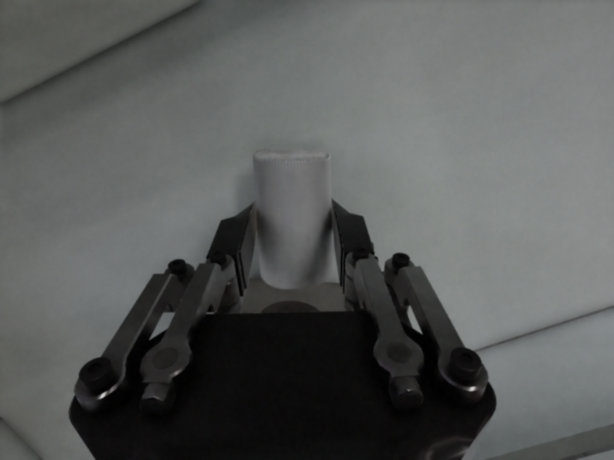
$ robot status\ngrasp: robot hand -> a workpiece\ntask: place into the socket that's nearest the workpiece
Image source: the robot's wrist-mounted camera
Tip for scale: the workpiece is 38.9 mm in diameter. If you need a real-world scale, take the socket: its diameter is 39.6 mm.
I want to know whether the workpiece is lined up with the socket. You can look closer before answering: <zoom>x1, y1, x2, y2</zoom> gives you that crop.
<zoom>110, 100, 410, 400</zoom>
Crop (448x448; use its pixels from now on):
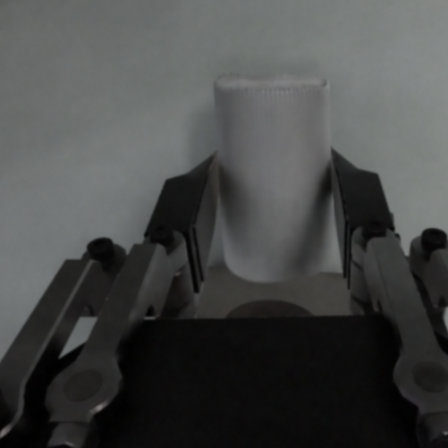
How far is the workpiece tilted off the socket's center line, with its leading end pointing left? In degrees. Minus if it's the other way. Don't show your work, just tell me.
-6
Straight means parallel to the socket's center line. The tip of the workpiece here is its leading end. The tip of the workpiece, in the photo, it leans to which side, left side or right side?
right
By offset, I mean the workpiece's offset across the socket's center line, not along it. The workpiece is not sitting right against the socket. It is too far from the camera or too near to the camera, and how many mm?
Too near to the camera, by 2.0 mm.
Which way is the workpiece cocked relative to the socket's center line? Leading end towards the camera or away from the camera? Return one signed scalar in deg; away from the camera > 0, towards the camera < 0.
-1
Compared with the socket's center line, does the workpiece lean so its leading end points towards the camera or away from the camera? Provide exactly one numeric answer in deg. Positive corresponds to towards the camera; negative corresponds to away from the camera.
1
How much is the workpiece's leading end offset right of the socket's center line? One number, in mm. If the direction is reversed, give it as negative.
0.4
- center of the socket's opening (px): (272,328)
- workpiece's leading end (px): (278,259)
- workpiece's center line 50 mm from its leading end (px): (272,120)
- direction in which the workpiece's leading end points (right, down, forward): [0.03, 0.94, 0.34]
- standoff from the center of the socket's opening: 30.8 mm
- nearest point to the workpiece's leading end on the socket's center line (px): (277,256)
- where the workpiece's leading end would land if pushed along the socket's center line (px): (272,331)
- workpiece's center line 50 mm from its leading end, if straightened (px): (288,121)
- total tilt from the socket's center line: 6°
